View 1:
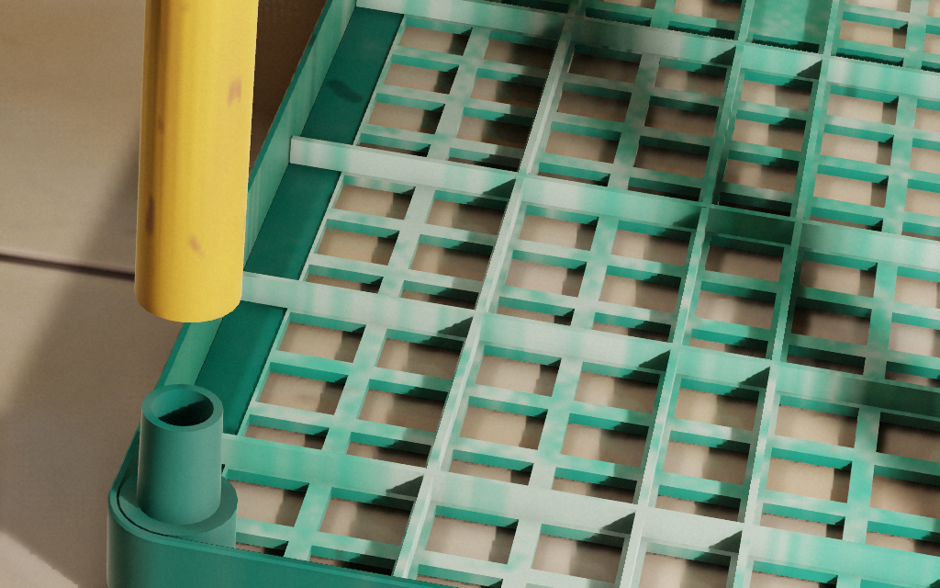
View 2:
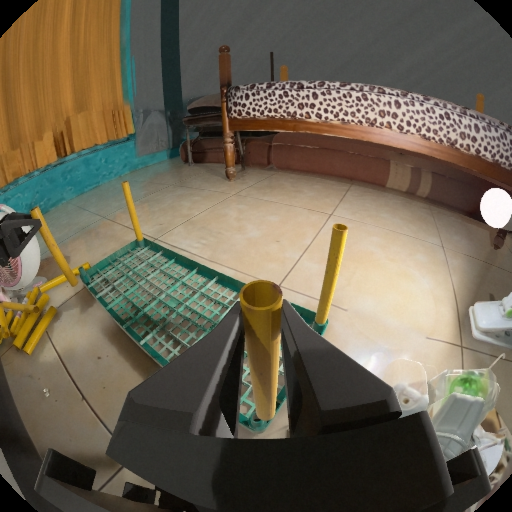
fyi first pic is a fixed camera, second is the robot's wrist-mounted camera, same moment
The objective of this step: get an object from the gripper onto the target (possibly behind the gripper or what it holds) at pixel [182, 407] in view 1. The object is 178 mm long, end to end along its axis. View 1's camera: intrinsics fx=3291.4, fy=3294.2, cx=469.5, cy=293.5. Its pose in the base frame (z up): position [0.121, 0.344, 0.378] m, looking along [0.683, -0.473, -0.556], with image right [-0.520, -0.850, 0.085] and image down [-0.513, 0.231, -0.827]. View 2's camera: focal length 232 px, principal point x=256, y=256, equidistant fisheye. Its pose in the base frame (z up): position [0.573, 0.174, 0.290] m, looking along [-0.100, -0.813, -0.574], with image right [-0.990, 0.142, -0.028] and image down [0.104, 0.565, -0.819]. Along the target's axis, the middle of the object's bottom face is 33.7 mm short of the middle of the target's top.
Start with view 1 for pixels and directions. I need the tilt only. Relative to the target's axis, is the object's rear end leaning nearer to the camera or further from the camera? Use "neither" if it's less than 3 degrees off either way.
neither
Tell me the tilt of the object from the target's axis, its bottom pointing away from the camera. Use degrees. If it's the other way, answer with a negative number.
-1
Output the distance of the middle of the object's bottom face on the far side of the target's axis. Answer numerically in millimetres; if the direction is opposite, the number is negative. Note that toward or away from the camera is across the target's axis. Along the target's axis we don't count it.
-10.6
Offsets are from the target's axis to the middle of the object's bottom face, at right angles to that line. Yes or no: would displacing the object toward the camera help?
No
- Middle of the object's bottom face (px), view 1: x=187, y=292
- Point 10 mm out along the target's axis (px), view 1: x=184, y=365
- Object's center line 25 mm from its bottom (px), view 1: x=193, y=175
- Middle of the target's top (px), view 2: x=257, y=417
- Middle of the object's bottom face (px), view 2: x=265, y=412
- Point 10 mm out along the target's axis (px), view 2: x=256, y=415
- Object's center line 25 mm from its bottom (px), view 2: x=265, y=405
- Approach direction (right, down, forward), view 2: [0.03, 0.82, 0.57]
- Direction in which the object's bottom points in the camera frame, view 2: [0.04, 0.82, 0.57]
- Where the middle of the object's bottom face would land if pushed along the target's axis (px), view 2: x=265, y=419
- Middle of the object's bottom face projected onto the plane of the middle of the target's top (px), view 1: x=181, y=440
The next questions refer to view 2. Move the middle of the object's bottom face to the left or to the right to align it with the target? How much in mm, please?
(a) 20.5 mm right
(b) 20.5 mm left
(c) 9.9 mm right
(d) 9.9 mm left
d
